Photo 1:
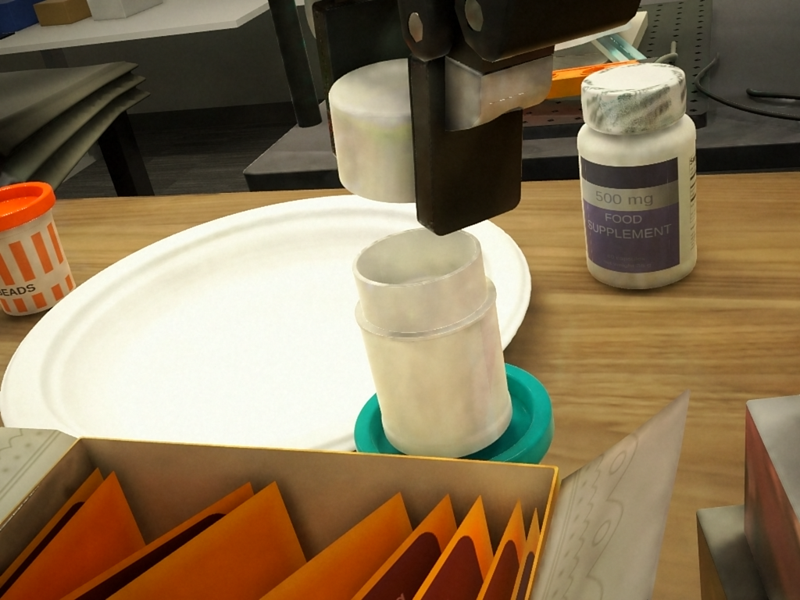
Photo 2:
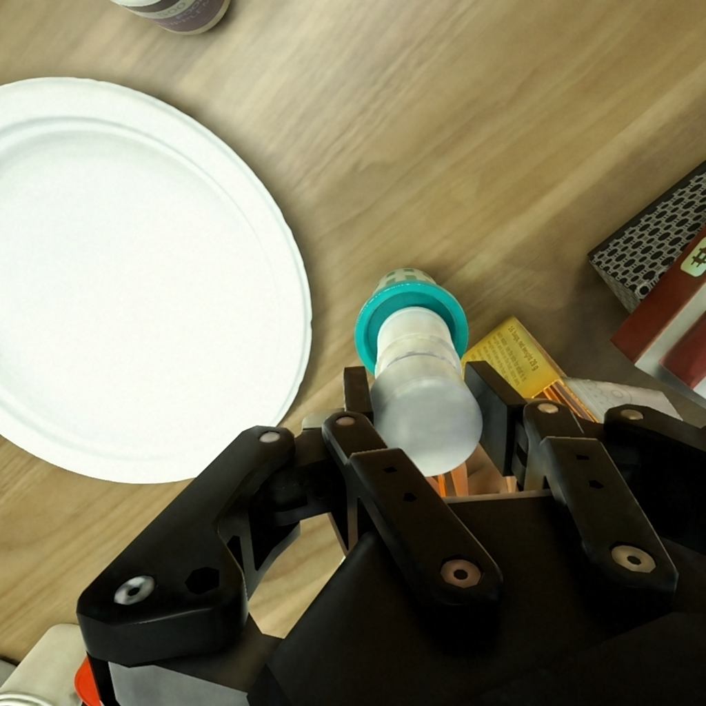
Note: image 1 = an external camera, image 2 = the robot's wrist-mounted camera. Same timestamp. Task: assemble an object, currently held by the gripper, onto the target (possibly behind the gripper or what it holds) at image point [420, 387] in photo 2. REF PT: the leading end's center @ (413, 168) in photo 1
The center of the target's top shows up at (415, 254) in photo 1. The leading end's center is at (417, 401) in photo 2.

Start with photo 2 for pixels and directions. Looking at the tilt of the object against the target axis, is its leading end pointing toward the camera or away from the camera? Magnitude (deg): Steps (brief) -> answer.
If it were straight, the object would be seen about 28° from end-on
It's seen about 28° from end-on
Its tail end leans 28 - 28 = 0°
Answer: 0 degrees
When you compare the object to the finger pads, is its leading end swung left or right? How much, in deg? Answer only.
0 degrees
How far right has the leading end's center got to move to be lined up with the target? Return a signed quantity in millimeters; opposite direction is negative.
1.7
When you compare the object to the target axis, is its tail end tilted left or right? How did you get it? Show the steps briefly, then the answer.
Leading end at (417, 401)
20 mm back along its center line: (430, 431)
If it were straight, that would be at (421, 433)
The difference has a component of 8.6 px right
At about 3.44 px/mm, that's 8.6 / 3.44 = 2.5 mm
Its tail end leans asin(2.5 / 20) = 7° that way, so its leading end points left
Answer: Right
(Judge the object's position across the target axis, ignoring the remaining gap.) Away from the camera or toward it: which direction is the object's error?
Toward the camera.
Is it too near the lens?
Yes
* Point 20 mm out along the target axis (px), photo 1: (400, 172)
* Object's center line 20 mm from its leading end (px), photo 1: (405, 81)
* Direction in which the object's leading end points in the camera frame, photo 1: [0.09, 0.82, 0.57]
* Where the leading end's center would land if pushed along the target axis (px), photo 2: (413, 377)
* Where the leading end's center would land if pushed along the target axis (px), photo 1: (426, 243)
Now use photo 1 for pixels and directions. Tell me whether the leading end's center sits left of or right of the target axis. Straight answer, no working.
Right
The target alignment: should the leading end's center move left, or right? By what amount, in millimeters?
Left, 2.9 mm
